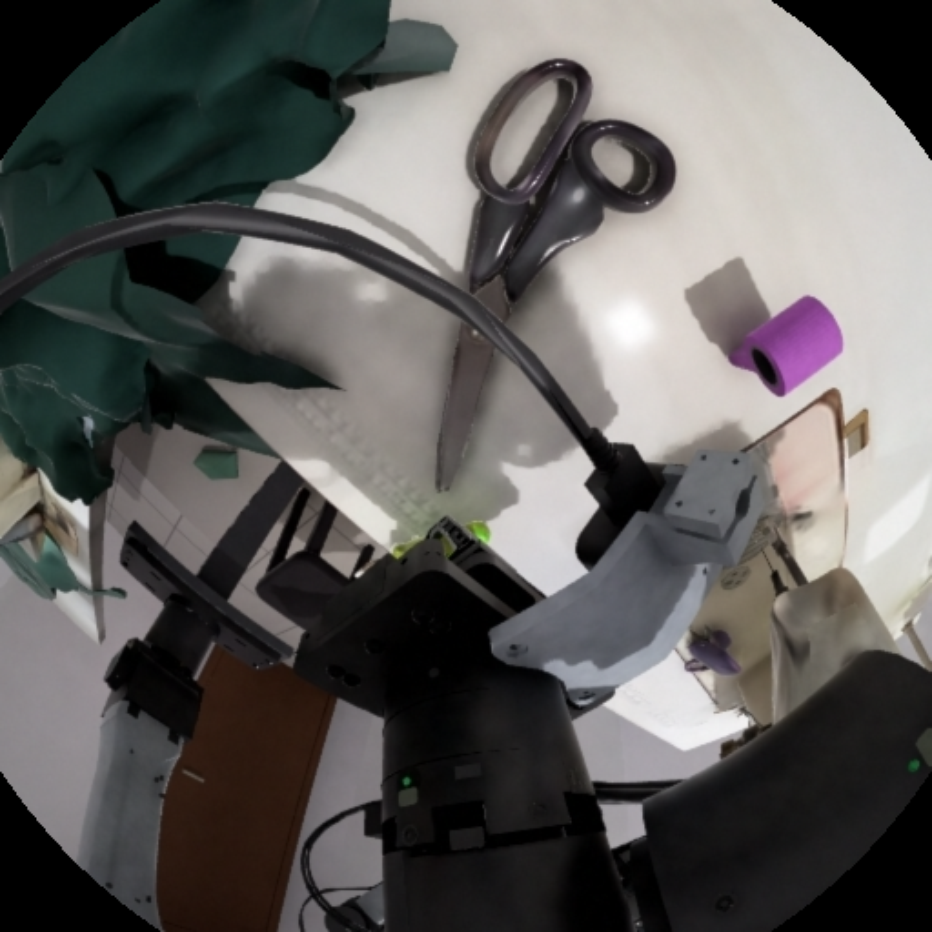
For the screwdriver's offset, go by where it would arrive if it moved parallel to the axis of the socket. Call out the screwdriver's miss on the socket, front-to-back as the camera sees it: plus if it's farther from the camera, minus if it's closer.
+4.5 mm
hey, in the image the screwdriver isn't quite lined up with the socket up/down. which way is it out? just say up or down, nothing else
up
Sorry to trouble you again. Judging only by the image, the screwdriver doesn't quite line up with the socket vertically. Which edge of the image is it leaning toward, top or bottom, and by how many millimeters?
Top, 2.5 mm
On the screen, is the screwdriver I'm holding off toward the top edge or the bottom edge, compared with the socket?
top
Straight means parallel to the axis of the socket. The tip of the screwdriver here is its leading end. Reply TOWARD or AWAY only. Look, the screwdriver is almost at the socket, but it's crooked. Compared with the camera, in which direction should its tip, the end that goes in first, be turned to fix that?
AWAY
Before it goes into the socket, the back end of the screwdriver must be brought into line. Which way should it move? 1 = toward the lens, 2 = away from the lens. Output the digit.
1
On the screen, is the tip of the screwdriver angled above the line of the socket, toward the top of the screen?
No
